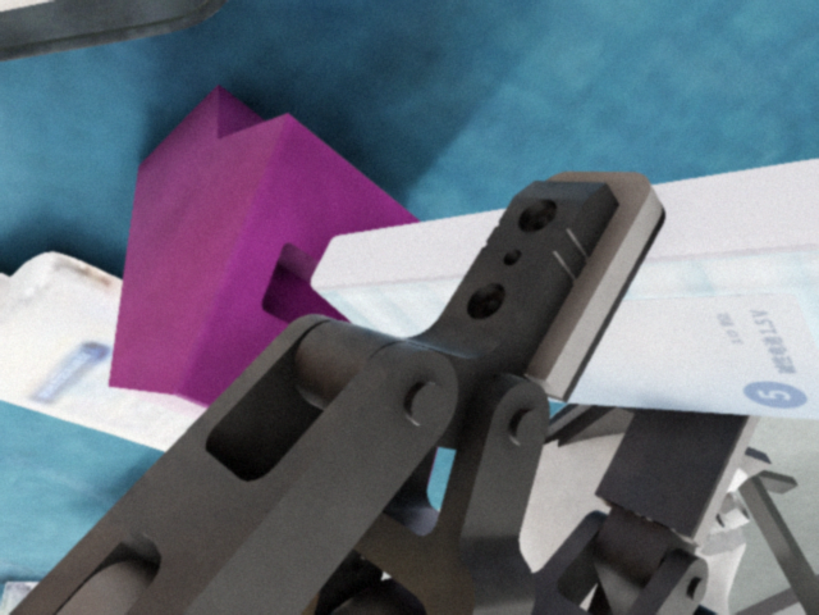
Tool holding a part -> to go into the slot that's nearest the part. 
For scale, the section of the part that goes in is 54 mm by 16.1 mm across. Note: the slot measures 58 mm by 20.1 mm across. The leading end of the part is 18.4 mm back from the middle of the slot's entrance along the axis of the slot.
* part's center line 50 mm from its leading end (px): [549, 317]

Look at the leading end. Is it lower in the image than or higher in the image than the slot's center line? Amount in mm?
lower, 0.4 mm
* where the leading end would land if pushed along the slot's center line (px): [339, 321]
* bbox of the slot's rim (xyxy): [259, 239, 421, 387]

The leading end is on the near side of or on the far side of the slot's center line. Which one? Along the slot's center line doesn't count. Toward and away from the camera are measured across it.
near side

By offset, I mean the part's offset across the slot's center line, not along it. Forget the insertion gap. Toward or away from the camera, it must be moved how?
Away from the camera
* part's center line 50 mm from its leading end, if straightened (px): [547, 316]
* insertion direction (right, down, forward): [-0.72, 0.03, 0.69]
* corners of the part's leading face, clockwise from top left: [331, 234], [449, 348], [431, 394], [304, 285]
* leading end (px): [384, 320]

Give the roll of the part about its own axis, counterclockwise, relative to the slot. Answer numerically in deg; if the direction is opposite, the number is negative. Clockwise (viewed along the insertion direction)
-8.6

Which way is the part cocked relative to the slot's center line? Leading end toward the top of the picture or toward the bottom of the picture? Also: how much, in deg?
up, 0.1 degrees

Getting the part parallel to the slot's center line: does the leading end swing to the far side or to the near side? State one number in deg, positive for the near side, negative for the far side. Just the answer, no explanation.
-0.7
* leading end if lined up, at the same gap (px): [394, 318]
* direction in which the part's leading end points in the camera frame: [-0.73, 0.03, 0.68]
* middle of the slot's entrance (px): [349, 319]
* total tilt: 0.7 degrees
